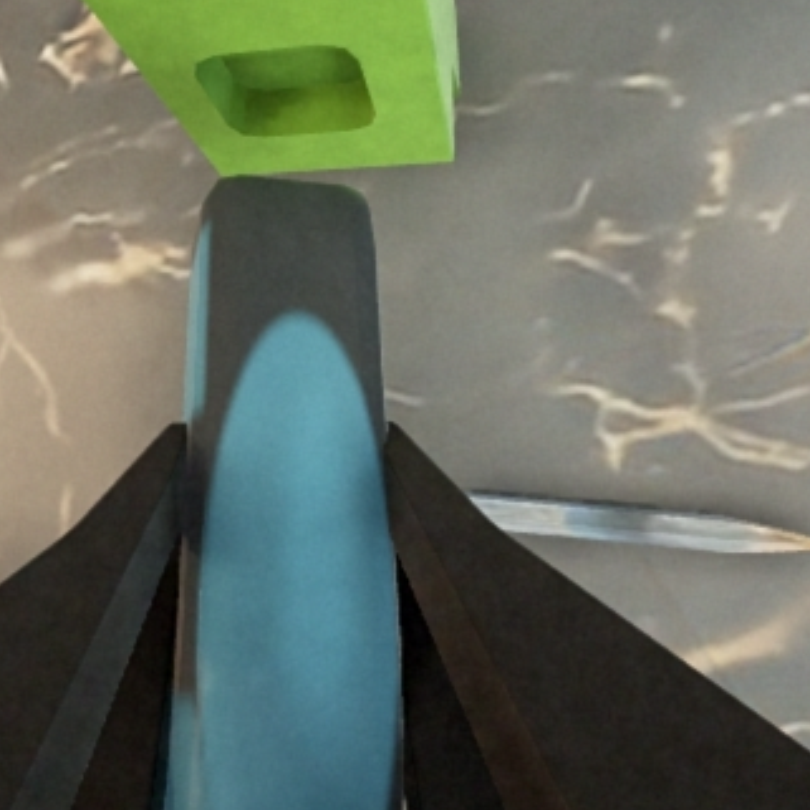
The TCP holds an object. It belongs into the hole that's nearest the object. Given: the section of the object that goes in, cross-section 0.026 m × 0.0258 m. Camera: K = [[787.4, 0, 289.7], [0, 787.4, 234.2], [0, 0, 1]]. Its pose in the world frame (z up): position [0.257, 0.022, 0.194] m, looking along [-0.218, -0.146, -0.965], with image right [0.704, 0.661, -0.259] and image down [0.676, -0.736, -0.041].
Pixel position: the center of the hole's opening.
[288, 95]
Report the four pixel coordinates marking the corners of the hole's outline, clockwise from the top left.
[182, 58], [352, 40], [381, 128], [237, 139]
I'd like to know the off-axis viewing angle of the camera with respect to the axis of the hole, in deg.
59 degrees
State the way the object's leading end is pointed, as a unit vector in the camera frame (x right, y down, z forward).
[-0.01, -0.89, 0.45]
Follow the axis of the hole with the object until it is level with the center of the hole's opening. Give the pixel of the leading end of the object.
[286, 103]
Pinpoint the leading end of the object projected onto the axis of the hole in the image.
[281, 199]
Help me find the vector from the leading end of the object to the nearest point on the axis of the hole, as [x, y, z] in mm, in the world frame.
[0.2, 1.2, 2.1]
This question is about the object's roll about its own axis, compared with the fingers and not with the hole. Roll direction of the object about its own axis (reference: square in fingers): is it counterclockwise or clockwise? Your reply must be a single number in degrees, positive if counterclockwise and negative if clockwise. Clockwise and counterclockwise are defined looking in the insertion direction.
-11
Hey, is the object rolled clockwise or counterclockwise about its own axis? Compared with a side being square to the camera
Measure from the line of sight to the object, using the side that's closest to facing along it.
clockwise
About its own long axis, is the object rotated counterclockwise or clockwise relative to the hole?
clockwise
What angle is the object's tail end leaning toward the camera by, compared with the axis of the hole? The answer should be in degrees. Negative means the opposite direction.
6
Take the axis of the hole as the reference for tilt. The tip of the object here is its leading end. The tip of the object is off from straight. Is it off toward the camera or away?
away
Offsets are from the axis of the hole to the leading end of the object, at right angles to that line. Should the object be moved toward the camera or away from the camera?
toward the camera
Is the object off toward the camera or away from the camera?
away from the camera
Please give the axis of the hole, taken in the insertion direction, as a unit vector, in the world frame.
[-0.67, 0.67, -0.32]
